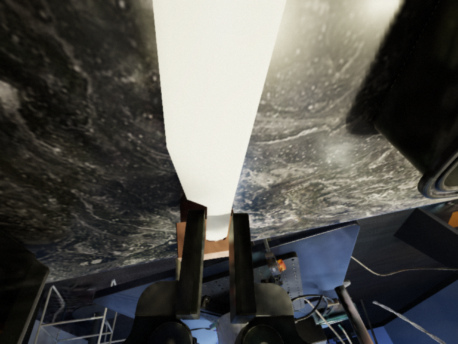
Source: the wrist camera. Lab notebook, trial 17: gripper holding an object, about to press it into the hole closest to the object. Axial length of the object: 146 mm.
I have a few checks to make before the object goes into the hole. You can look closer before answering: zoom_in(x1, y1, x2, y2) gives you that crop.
zoom_in(160, 190, 260, 290)
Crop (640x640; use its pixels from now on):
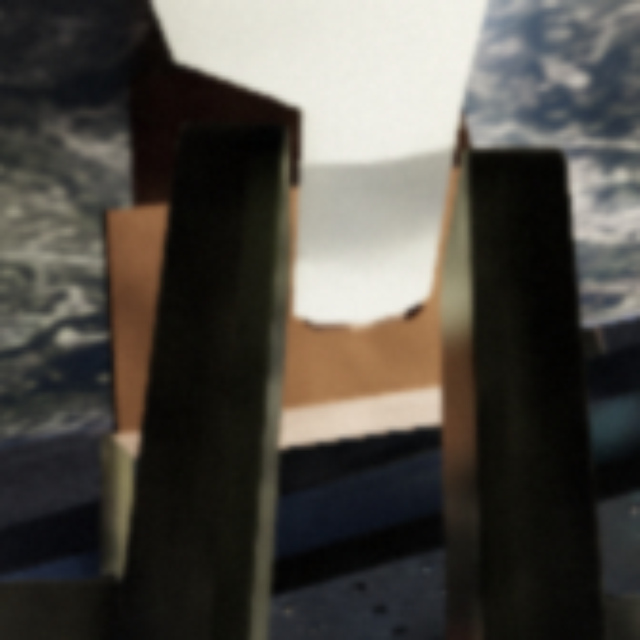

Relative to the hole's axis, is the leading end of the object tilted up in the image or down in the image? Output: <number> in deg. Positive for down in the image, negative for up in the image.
0

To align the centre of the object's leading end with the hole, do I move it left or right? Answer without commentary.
right

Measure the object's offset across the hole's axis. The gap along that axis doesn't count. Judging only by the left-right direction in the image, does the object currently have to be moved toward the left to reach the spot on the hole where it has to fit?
No

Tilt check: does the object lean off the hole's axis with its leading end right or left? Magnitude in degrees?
right, 3°

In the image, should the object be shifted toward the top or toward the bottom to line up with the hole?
Toward the top

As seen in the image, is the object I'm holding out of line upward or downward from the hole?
downward

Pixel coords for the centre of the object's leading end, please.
(363, 315)

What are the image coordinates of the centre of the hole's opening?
(364, 316)

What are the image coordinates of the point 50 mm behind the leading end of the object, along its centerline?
(359, 186)

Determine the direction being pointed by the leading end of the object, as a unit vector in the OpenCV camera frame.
[-0.04, 0.44, 0.90]

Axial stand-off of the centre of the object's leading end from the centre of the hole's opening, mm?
Unclear from nearly end-on: about 19 to 37 mm. A look from the side would help.

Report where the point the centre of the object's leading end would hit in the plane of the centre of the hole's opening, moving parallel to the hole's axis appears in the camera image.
(351, 354)
